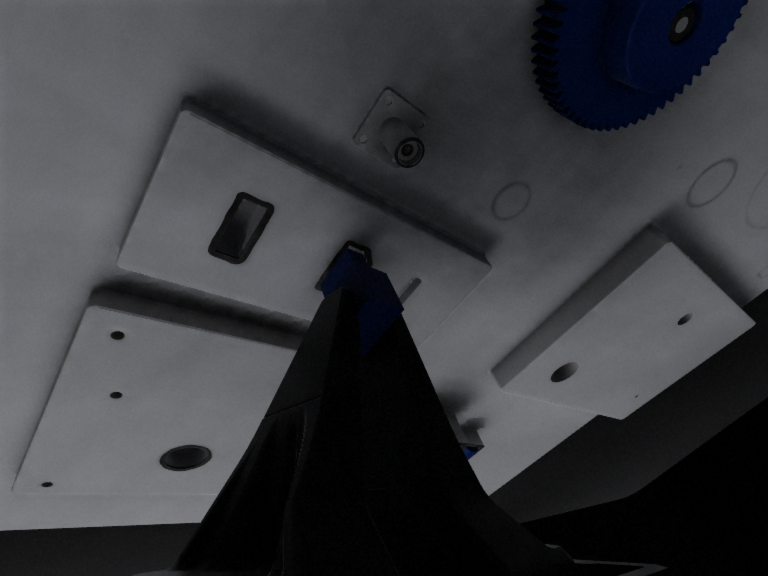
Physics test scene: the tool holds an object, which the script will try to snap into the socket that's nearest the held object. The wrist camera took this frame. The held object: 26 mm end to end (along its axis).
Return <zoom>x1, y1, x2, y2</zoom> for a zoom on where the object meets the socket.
<zoom>260, 210, 400, 350</zoom>
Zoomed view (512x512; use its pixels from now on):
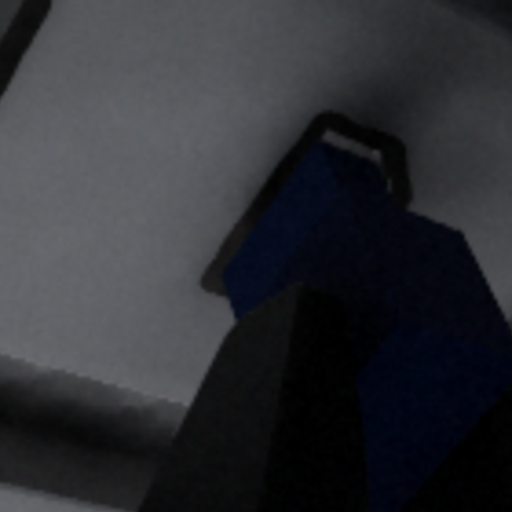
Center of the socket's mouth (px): (316, 223)
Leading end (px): (306, 222)
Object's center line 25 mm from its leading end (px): (384, 422)
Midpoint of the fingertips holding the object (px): (348, 329)
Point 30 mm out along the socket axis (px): (404, 458)
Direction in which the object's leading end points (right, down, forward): [-0.31, -0.65, 0.70]
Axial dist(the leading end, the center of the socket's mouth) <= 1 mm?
No
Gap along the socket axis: 3.8 mm
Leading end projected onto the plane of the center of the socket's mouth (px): (297, 196)
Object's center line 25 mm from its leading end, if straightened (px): (379, 421)
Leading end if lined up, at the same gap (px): (326, 249)
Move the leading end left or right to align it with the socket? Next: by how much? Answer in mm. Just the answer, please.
Right, 0.8 mm
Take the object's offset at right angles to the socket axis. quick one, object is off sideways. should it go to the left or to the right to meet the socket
to the right
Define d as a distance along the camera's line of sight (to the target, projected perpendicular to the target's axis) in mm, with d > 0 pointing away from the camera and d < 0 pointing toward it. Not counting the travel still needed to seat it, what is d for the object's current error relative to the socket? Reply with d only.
-3.9
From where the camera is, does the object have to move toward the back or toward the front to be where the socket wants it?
back
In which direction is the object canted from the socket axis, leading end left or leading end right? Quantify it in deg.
Left, 1°
